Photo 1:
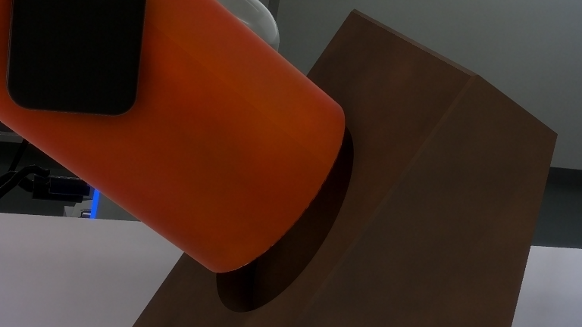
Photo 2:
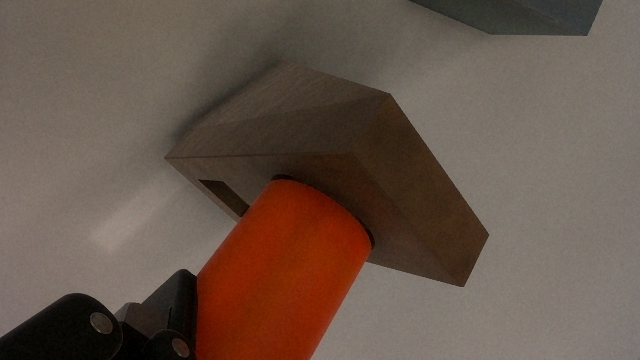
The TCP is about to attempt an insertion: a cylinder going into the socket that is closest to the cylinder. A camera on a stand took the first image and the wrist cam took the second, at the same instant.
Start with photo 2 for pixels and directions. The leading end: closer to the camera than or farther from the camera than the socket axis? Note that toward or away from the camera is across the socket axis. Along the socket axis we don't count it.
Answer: closer
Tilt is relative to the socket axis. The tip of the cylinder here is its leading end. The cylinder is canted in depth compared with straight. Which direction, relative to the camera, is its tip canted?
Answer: Away from the camera
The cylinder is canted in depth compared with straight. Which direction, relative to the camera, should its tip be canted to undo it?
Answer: Toward the camera
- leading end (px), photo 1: [272, 185]
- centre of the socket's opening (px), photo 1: [281, 212]
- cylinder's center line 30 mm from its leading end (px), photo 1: [165, 101]
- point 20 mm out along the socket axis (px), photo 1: [206, 168]
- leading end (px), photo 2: [316, 220]
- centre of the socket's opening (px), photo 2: [321, 214]
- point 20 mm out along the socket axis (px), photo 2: [291, 257]
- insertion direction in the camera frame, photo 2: [0.54, -0.76, 0.37]
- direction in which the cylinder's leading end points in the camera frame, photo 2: [0.51, -0.72, 0.47]
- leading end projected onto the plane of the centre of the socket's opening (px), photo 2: [323, 211]
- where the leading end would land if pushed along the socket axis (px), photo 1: [287, 194]
